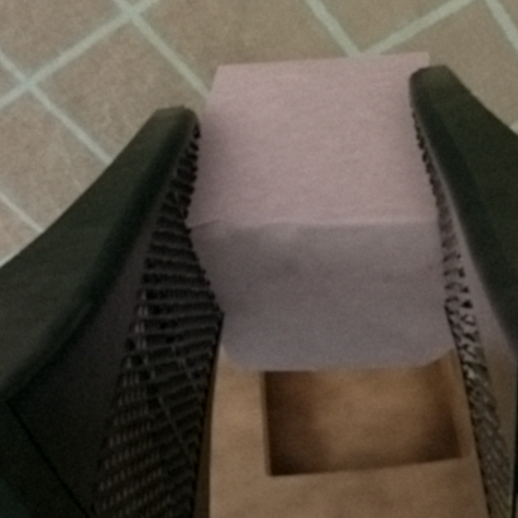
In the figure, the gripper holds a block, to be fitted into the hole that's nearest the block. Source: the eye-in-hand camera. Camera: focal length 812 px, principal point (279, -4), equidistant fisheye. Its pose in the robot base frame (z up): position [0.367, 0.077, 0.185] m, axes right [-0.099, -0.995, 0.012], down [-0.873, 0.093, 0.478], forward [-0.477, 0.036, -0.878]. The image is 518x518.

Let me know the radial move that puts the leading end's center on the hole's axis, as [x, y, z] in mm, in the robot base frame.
[0.0, -0.2, 0.1]
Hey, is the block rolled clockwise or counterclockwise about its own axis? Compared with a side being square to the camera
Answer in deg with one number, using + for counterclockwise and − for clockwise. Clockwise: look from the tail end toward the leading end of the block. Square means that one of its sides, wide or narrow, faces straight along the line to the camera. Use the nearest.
-14
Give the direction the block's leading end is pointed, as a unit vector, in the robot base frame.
[-0.99, -0.10, 0.02]
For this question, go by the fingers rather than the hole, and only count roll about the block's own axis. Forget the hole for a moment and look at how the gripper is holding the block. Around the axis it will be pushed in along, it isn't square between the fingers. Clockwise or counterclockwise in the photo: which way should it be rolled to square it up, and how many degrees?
counterclockwise, 8 degrees
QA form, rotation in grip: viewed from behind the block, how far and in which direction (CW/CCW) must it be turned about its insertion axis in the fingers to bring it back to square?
8° CCW
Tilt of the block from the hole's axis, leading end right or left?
right
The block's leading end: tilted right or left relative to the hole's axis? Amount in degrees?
right, 6°
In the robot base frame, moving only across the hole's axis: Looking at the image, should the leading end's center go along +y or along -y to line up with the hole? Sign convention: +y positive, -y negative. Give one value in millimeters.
-0.2
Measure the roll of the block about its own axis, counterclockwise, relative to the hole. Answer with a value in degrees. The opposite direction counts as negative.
-9
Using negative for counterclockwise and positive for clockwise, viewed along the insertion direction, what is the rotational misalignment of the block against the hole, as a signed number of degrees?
+9°
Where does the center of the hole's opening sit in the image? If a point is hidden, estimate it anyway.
(356, 383)
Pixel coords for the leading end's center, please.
(348, 283)
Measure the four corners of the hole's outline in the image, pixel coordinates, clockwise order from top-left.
(256, 315), (439, 297), (472, 456), (257, 478)
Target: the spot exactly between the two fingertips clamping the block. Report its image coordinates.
(312, 155)
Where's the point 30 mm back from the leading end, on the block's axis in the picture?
(316, 140)
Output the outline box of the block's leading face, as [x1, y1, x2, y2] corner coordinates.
[222, 201, 459, 372]
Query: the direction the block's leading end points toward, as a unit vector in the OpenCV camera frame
[0.20, 0.87, 0.45]
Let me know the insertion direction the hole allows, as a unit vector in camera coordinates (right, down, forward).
[0.10, 0.87, 0.48]
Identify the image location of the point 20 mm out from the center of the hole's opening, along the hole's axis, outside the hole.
(352, 318)
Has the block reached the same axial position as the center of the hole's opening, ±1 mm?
no
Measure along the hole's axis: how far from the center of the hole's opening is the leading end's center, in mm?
29.4 mm
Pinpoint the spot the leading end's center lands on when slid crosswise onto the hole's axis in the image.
(349, 283)
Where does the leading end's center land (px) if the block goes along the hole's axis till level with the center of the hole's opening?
(354, 383)
